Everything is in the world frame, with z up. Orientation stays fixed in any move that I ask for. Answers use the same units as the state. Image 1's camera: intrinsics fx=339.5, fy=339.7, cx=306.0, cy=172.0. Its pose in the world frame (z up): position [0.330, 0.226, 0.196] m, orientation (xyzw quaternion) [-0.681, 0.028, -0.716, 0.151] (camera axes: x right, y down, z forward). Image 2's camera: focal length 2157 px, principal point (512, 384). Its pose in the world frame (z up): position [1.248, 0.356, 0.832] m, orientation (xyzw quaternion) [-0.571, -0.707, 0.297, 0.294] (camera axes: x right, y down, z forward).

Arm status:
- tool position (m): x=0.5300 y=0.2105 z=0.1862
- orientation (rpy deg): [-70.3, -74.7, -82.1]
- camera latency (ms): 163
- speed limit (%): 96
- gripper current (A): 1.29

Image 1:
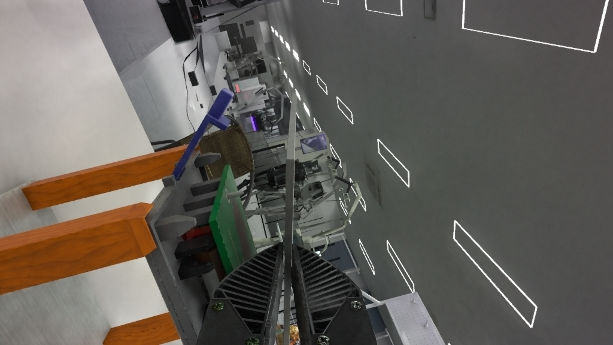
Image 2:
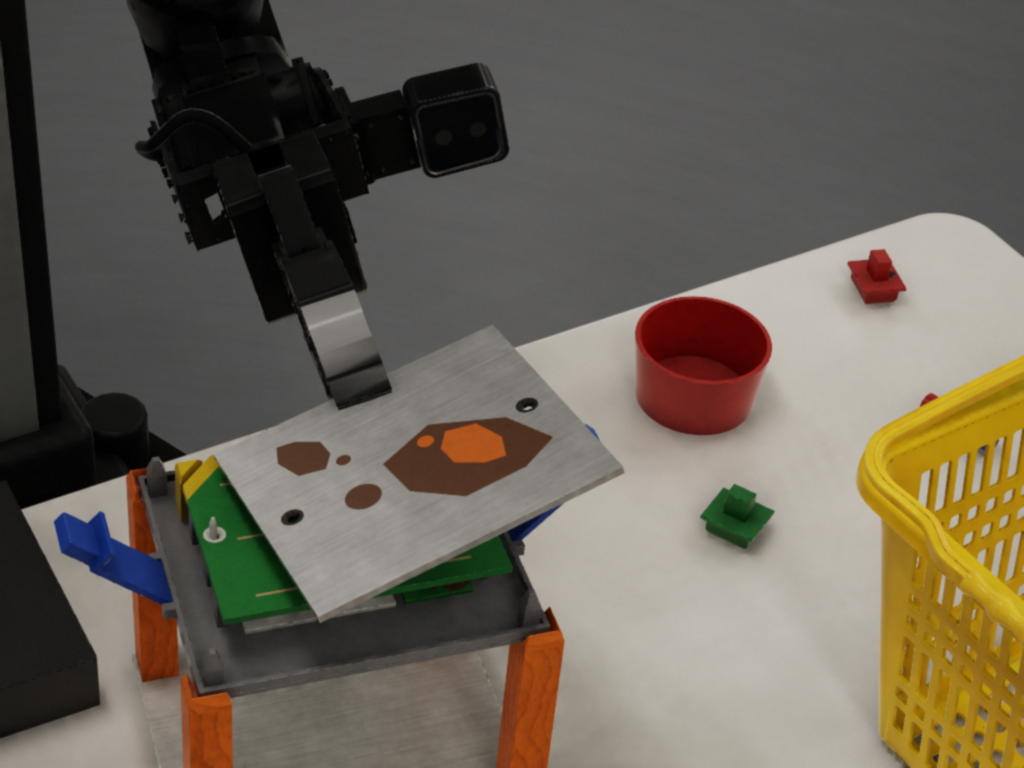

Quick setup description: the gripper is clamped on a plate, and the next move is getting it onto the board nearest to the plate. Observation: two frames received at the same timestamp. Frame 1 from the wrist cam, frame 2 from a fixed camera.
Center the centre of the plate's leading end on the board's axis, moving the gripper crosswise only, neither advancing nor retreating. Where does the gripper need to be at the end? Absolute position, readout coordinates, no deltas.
x=0.5313 y=0.1796 z=0.1862
